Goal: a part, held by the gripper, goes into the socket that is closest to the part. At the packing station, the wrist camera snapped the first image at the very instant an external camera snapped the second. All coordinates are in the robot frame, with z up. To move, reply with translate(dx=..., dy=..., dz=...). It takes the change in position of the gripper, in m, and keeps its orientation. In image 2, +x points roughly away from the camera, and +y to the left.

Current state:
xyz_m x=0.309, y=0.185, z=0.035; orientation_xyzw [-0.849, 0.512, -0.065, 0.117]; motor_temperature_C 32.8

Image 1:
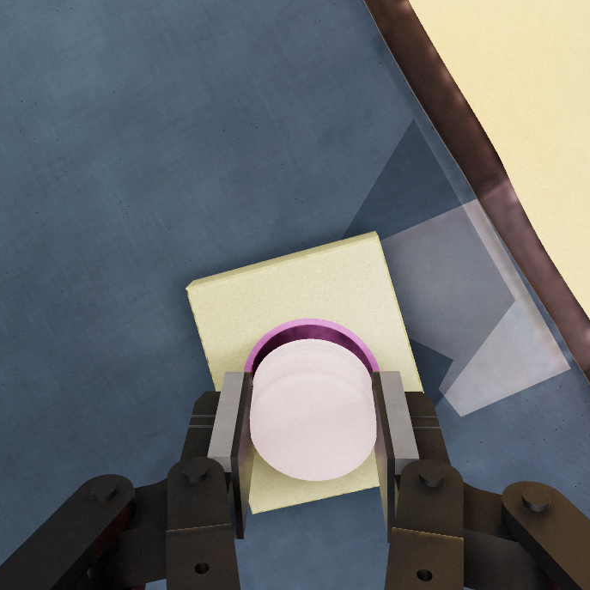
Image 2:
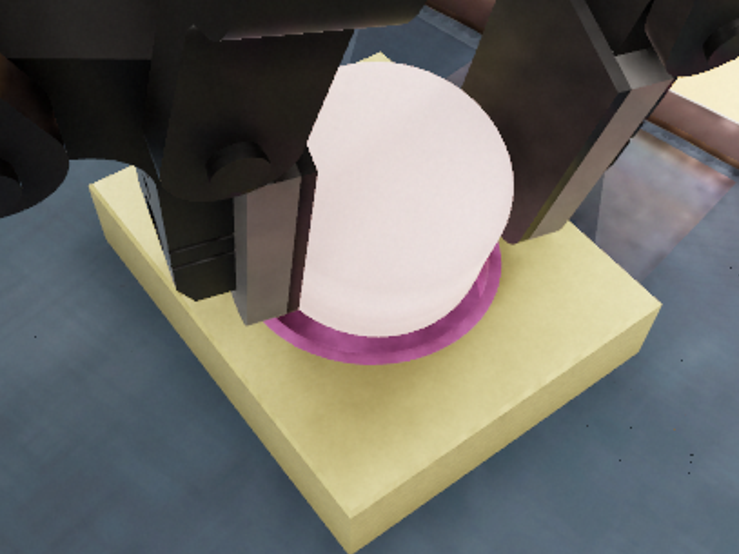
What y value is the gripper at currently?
0.185 m
